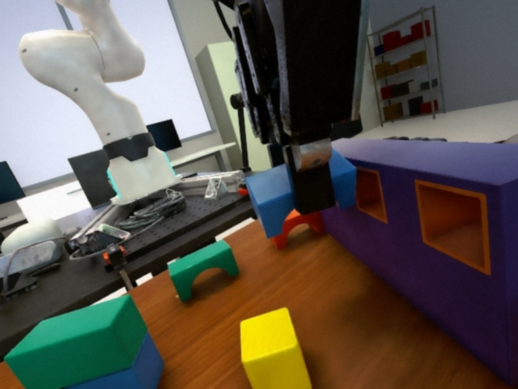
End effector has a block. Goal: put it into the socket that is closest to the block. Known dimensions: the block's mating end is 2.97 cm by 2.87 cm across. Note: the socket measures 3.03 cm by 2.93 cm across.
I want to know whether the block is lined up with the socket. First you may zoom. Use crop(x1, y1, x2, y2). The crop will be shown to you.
crop(190, 90, 400, 300)
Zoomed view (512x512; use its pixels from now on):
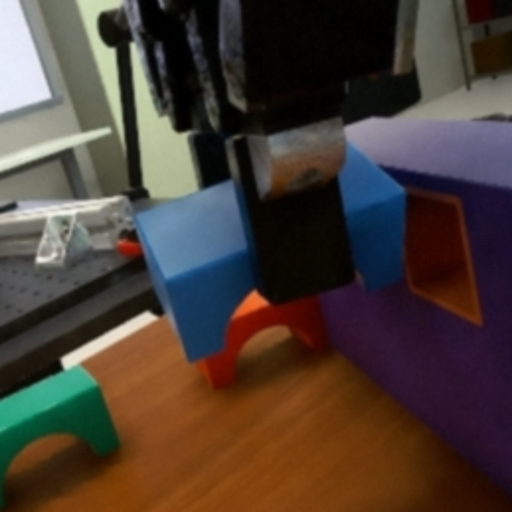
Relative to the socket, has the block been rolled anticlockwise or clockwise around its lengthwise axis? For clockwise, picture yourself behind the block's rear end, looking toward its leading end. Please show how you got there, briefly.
Across its leading end, its midline runs from (373, 249) to (374, 160)
Matched to the socket, that would run from (386, 259) to (360, 153)
So it's rolled about 25° clockwise
Answer: Clockwise
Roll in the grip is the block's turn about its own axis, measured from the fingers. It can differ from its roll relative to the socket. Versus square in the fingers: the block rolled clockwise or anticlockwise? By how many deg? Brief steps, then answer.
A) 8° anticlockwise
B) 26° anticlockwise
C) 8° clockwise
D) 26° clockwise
Across its leading end, its midline runs from (373, 249) to (374, 160)
Square in the fingers, that would run from (387, 259) to (360, 153)
So it's rolled about 26° clockwise
Answer: D
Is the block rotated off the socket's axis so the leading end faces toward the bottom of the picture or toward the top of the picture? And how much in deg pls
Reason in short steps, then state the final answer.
Leading end at (374, 207)
50 mm back along its center line: (196, 275)
If it were straight, that would be at (195, 270)
The difference has a component of 5.1 px toward the bottom of the picture
At about 3.94 px/mm, that's 5.1 / 3.94 = 1.3 mm
Its rear end leans asin(1.3 / 50) = 1° that way, so its leading end points toward the top of the picture
Answer: 1° up
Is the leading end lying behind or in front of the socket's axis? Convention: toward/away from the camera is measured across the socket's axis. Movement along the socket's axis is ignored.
In front
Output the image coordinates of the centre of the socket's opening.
(432, 249)
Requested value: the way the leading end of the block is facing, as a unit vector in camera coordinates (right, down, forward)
[0.93, -0.35, 0.10]
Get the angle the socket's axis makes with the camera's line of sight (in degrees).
63
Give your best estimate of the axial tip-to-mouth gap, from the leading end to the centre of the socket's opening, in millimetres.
12.5
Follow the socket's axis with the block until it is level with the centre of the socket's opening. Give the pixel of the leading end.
(416, 192)
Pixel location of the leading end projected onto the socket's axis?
(389, 265)
